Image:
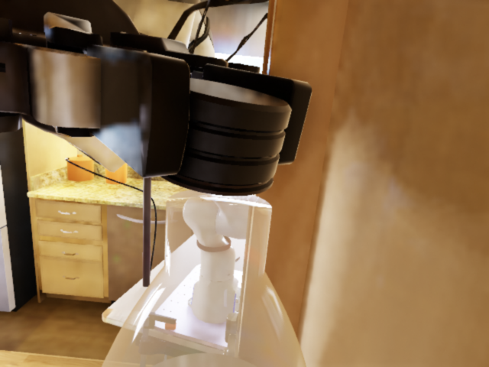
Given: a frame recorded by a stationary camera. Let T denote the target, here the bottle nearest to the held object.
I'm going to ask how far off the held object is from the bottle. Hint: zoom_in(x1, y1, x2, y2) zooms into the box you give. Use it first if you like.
zoom_in(110, 60, 300, 250)
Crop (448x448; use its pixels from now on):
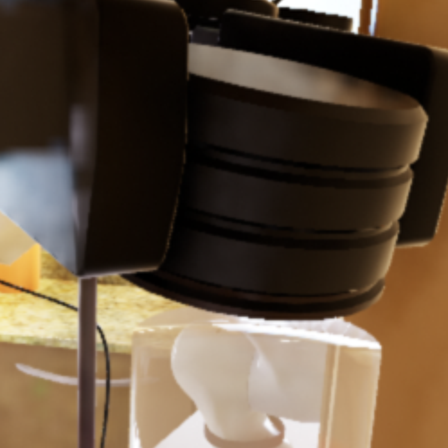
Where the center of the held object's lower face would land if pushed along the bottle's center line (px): (238, 325)
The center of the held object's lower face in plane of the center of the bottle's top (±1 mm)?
No
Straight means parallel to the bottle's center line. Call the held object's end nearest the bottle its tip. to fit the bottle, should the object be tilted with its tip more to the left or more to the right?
right
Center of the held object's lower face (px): (243, 257)
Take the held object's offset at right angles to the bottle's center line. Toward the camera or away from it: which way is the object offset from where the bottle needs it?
Away
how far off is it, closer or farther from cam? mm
farther, 3.6 mm
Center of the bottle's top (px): (258, 337)
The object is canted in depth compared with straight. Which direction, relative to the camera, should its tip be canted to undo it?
Toward the camera
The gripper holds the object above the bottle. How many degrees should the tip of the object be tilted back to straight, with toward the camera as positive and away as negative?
+8.5°
